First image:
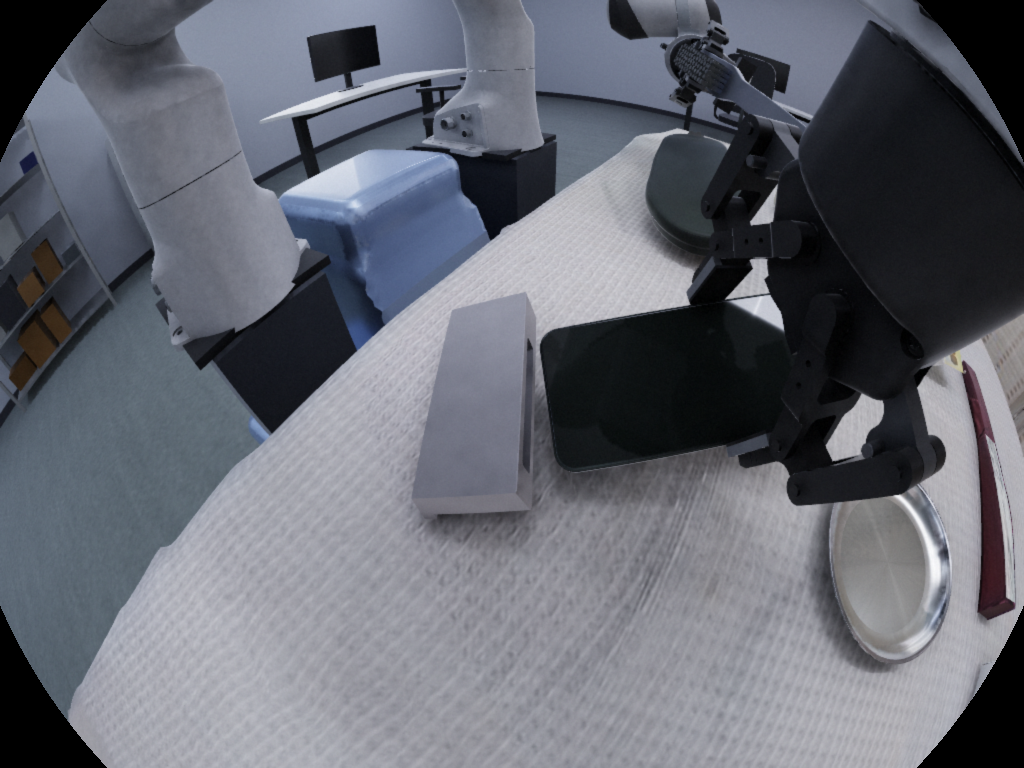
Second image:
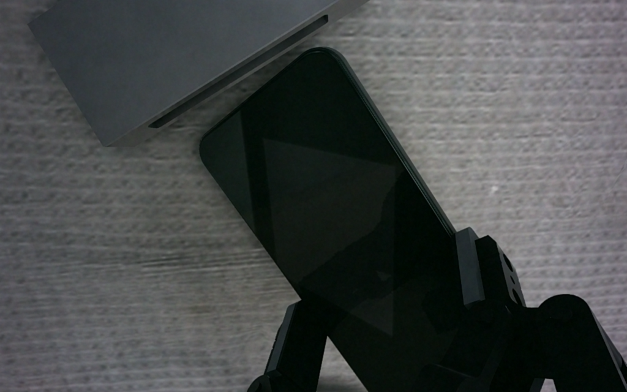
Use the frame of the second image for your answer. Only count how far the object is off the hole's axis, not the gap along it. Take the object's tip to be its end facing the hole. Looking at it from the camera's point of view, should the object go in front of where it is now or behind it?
front
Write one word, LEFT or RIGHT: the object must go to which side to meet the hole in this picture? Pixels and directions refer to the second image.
LEFT
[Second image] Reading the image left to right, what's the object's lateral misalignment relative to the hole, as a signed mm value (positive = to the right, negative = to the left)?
+0.8 mm
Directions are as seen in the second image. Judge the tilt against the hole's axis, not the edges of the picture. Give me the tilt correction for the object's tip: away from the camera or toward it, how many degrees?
Away from the camera, 4.2°
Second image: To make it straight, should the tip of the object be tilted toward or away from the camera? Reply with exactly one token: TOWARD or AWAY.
AWAY
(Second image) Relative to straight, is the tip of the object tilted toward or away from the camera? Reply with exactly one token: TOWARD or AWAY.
TOWARD
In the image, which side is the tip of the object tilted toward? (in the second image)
Left
